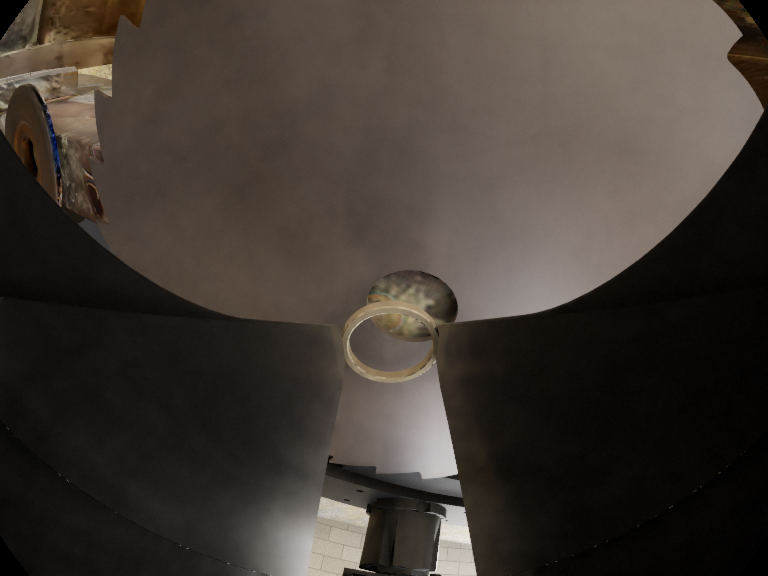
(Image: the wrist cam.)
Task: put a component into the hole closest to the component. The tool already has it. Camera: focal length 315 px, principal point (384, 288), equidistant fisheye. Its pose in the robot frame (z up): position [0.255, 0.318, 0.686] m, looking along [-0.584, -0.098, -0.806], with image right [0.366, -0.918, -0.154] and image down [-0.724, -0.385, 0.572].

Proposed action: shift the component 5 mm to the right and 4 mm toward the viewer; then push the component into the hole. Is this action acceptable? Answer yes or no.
No. Swing the component's rear end 7.5° to the left and 6.7° away from the viewer, pivoting on its leading end. Then make that move, and push it straight in.
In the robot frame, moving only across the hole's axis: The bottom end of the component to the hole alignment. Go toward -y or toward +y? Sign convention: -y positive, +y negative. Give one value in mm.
4
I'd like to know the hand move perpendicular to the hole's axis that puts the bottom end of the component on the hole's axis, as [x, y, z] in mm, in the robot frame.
[5.1, -3.7, 0.0]
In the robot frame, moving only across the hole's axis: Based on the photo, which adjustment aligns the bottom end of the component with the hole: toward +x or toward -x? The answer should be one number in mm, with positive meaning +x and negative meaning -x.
5
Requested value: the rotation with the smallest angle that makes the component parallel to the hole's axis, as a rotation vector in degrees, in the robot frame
[-5, -9, 0]
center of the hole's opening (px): (411, 309)
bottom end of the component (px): (390, 341)
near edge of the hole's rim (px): (418, 270)
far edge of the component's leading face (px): (386, 376)
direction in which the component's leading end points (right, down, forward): [0.01, -0.49, 0.87]
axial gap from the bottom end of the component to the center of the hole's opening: 13 mm
